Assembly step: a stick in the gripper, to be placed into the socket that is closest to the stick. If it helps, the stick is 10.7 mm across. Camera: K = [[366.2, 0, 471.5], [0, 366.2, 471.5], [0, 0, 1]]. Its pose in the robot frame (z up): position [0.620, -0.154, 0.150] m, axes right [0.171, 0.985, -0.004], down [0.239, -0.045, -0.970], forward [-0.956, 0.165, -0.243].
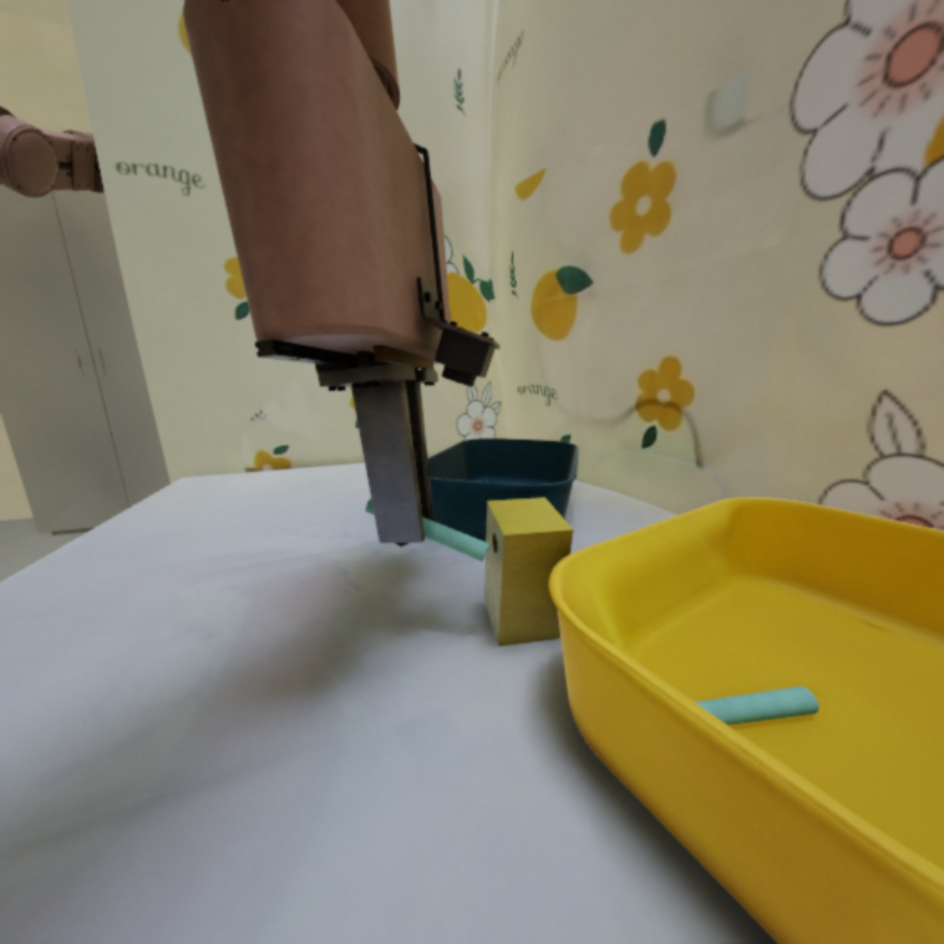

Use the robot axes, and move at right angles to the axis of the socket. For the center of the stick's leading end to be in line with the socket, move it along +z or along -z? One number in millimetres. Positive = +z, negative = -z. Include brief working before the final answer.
Move toward the bottom of the picture ≈ -4.8 mm, along [0.44, 0.00, -0.90]
Move to the far side ≈ 1.4 mm, along [-0.90, 0.00, -0.44]
z: -4.8 × -0.9 + 1.4 × -0.44 = 3.7 mm
Final answer: 3.7
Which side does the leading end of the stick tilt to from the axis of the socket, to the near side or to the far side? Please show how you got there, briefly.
If it were straight, the stick would be seen about 79° from end-on
It's seen about 89° from end-on
Its back end leans 89 - 79 = 10° to the far side, so its leading end points to the near side
Final answer: Near side
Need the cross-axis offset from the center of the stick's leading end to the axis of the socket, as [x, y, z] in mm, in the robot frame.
[-3.4, 0.0, 3.7]
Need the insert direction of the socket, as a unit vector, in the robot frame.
[0.00, 1.00, 0.00]
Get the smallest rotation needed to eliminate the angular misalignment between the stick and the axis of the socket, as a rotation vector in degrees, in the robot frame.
[20, 0, 21]
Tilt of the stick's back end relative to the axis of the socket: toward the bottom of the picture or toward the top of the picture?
Up
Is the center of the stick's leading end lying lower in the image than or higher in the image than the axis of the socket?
Lower
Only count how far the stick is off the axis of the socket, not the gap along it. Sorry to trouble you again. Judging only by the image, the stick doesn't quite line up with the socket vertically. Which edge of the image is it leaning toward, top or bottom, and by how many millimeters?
Bottom, 4.8 mm
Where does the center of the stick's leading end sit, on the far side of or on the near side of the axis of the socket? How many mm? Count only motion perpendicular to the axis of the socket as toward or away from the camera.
Can't tell exactly from this view: somewhere between 15.0 mm to the near side and 1.0 mm to the far side. I'd look again from closer, or from another side.
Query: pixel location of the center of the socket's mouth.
(494, 543)
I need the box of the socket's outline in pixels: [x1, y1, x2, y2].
[492, 533, 497, 553]
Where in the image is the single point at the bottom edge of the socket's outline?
(495, 553)
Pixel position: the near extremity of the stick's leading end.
(486, 552)
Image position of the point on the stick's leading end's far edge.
(485, 553)
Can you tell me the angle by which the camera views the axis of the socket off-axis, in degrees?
78
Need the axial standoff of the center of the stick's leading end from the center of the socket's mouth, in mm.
5.8
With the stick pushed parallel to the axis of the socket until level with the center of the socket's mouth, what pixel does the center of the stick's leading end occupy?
(496, 551)
